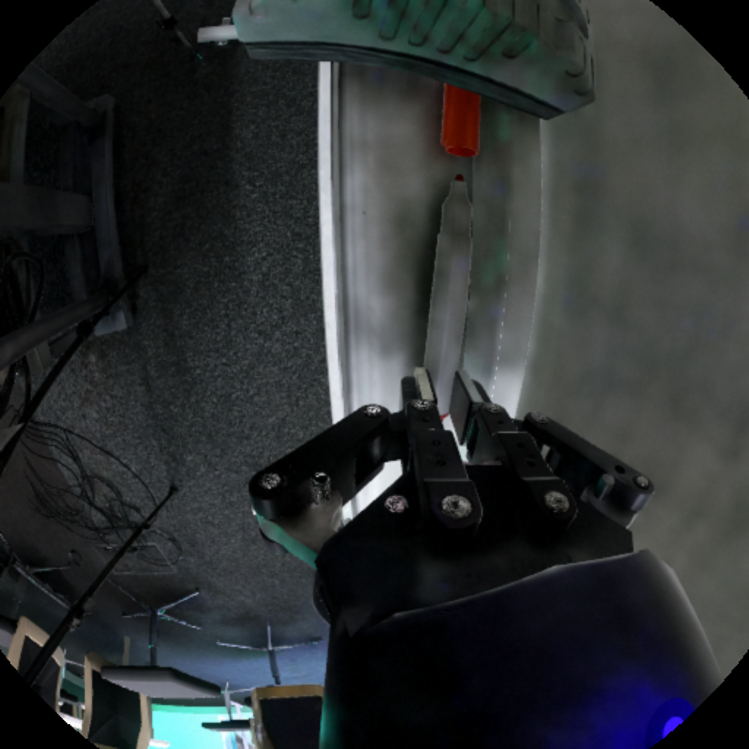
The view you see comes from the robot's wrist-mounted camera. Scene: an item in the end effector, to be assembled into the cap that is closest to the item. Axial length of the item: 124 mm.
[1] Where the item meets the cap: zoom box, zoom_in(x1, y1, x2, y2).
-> zoom_in(400, 80, 550, 230)
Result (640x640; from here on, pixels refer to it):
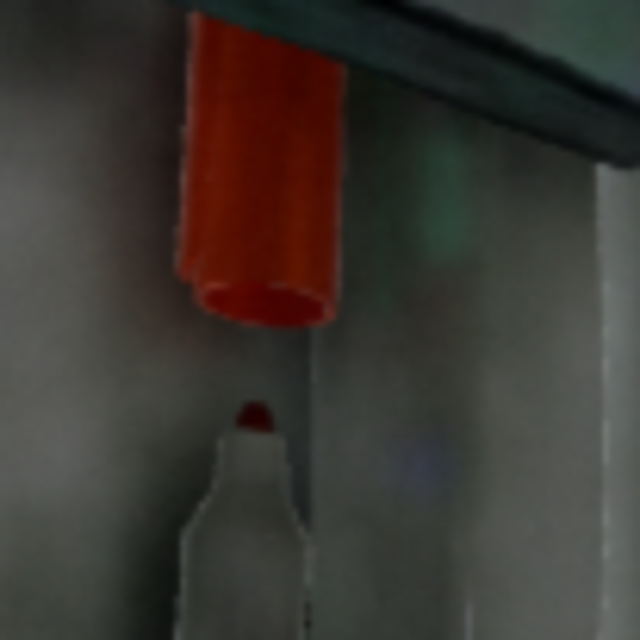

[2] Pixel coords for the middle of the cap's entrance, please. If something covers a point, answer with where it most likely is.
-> [265, 305]

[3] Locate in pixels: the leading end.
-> [255, 403]

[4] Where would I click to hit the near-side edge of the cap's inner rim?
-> [266, 284]

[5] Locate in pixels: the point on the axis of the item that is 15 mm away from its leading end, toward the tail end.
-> [247, 532]

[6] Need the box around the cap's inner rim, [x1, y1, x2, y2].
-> [202, 283, 328, 325]

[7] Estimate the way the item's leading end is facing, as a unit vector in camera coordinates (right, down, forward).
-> [0.06, -0.93, -0.37]

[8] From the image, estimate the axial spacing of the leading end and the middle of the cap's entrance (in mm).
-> 12.6

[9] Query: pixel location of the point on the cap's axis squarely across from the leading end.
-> [257, 407]

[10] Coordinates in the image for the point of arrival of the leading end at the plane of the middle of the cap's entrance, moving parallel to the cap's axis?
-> [263, 299]
